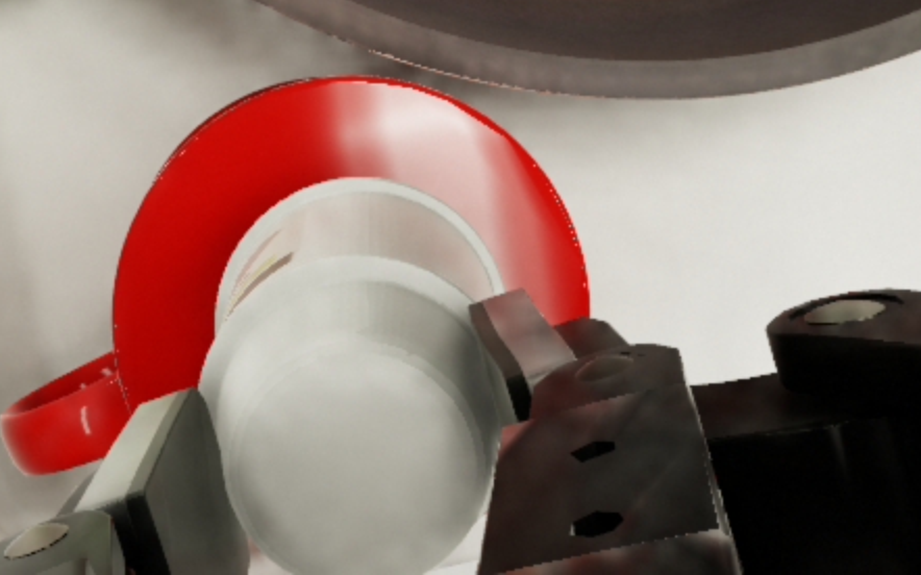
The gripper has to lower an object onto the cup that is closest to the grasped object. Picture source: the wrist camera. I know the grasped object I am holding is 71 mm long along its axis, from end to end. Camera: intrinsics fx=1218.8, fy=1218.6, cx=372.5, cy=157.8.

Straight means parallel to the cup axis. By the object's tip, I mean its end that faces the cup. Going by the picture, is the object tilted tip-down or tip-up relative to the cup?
tip-up
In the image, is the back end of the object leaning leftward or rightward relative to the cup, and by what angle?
Leftward, 6°
